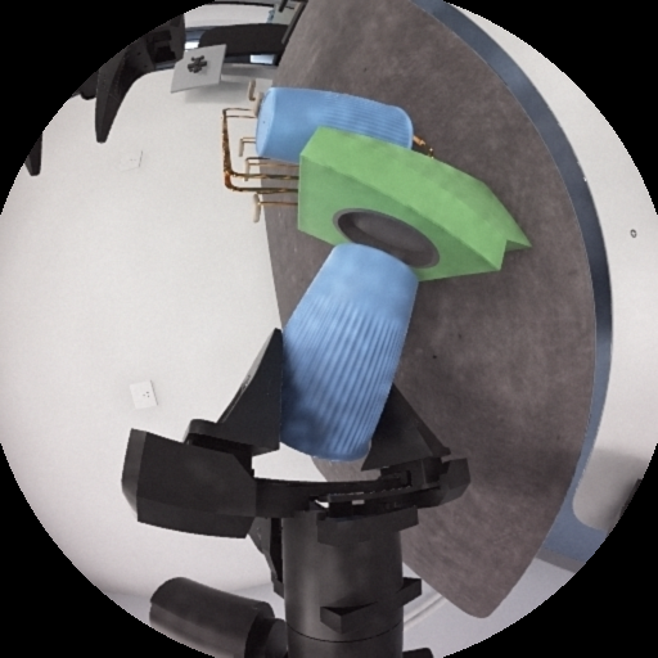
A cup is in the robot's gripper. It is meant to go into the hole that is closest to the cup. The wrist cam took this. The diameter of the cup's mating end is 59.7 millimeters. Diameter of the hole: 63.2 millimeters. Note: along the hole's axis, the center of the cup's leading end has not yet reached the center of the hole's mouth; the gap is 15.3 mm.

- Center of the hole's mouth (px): (384, 241)
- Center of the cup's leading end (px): (375, 266)
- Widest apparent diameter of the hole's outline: 103 px
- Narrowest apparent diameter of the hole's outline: 38 px
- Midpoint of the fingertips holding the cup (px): (334, 353)
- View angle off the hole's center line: 68 deg
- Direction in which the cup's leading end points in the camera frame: [0.40, -0.92, 0.02]
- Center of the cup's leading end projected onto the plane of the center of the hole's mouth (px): (384, 245)
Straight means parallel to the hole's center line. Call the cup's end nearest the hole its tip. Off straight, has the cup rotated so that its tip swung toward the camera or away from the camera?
Away from the camera
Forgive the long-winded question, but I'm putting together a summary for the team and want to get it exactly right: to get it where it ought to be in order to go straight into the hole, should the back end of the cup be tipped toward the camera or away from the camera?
Away
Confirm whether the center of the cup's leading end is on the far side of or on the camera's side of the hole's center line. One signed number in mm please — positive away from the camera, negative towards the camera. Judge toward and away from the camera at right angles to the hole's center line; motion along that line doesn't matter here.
6.8
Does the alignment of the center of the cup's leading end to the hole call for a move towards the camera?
Yes
